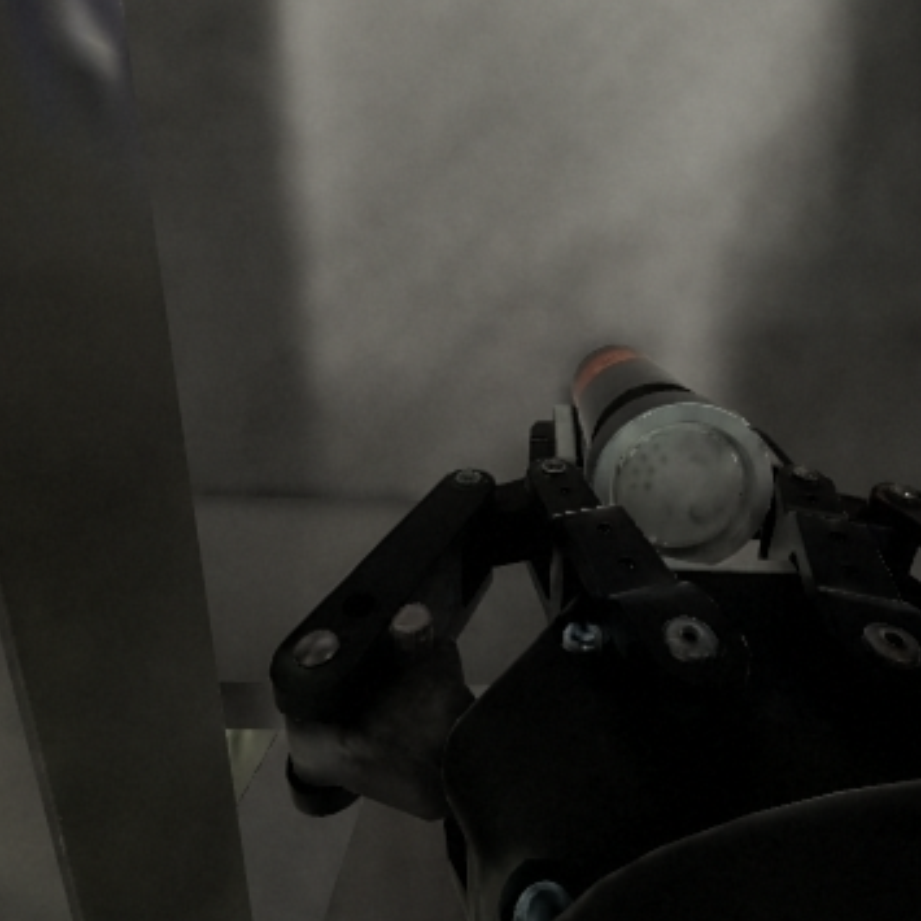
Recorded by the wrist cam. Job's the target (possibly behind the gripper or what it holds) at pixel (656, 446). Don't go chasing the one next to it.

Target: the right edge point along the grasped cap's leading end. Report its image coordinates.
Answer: (751, 470)

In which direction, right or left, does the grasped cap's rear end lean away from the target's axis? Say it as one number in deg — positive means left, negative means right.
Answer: 0.0

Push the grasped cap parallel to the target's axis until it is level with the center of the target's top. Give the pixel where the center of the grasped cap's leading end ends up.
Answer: (642, 429)

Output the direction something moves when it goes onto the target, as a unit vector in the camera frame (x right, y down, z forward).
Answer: [-0.02, -0.25, 0.97]

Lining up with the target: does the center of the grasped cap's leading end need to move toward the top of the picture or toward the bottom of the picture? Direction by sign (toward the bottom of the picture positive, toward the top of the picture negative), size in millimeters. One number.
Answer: 5.4

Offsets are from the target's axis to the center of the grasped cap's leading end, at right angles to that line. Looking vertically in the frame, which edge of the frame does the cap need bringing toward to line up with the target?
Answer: The bottom edge

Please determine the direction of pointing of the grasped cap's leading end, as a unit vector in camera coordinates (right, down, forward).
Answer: [-0.02, -0.25, 0.97]

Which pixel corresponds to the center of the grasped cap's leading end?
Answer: (668, 471)
